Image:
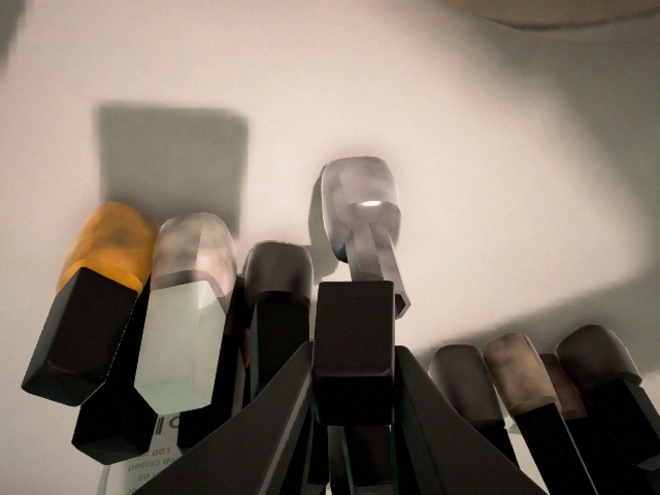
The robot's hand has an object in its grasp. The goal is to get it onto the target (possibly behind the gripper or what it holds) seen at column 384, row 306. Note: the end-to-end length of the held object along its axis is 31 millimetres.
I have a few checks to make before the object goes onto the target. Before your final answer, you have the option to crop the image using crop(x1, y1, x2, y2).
crop(270, 210, 490, 430)
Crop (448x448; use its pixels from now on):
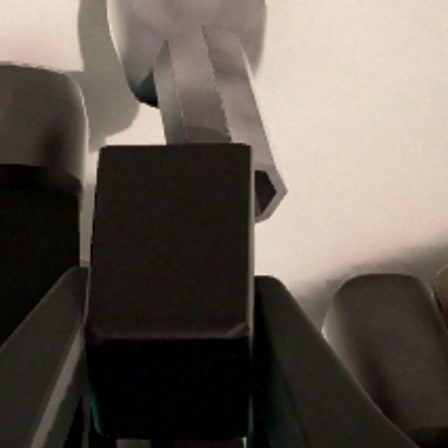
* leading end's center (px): (178, 208)
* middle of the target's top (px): (232, 196)
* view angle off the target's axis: 49 degrees
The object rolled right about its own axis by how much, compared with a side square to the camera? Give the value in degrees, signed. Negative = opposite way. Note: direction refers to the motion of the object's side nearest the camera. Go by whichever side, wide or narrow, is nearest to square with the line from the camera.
-5
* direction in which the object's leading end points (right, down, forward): [0.08, -0.47, 0.88]
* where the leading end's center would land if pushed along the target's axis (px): (174, 184)
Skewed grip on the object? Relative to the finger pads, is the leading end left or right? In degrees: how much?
right, 1 degree
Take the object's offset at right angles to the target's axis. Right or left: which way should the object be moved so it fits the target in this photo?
right
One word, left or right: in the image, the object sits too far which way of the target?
left
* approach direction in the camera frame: [-0.10, -0.65, 0.75]
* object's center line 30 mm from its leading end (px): (169, 382)
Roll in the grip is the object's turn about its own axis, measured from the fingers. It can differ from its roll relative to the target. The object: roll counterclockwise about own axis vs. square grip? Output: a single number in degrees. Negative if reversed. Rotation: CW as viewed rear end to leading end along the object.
5
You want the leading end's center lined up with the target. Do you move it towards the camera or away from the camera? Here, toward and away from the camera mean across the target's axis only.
away
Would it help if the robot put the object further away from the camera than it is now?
Yes
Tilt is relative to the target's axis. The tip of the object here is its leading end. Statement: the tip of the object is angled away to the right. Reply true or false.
true
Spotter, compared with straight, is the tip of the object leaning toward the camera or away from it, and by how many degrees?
Away from the camera, 14°
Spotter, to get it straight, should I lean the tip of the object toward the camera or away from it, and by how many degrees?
Toward the camera, 14°
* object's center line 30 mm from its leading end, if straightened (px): (217, 421)
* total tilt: 16 degrees
